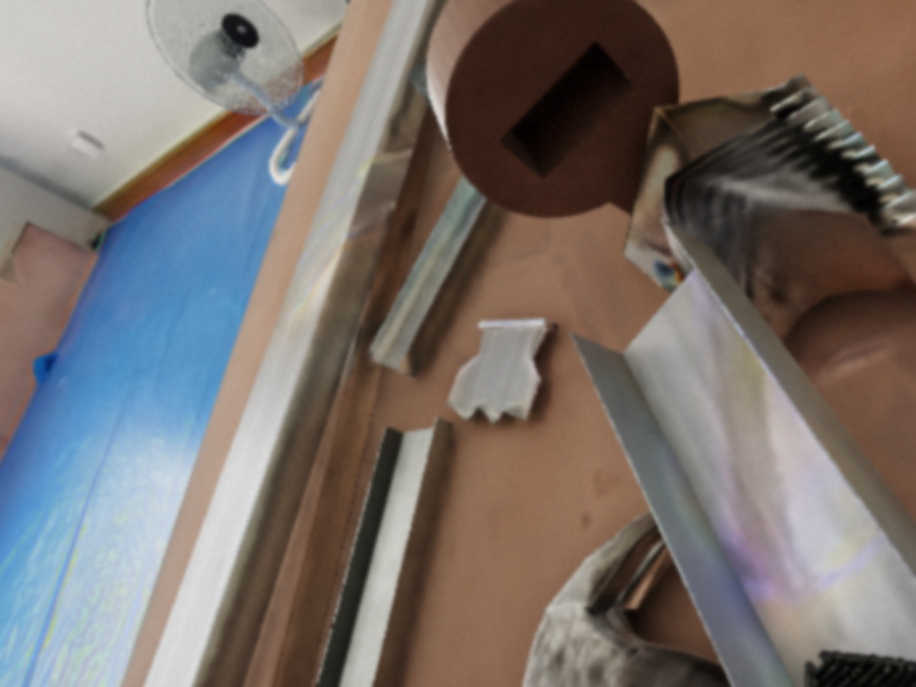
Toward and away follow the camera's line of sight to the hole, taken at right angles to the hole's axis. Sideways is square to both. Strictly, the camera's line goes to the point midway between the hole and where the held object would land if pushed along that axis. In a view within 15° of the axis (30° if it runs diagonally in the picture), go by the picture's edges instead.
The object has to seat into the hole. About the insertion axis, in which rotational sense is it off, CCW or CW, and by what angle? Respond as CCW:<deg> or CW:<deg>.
CCW:10
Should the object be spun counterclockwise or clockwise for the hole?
Clockwise
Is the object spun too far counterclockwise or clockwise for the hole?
Counterclockwise
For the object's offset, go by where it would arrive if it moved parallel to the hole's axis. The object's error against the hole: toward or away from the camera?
Away
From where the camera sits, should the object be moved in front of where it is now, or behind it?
in front
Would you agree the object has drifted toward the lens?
No
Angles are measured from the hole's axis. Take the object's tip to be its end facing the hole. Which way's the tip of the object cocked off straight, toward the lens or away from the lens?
Away
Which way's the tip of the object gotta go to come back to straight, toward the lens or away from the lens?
Toward
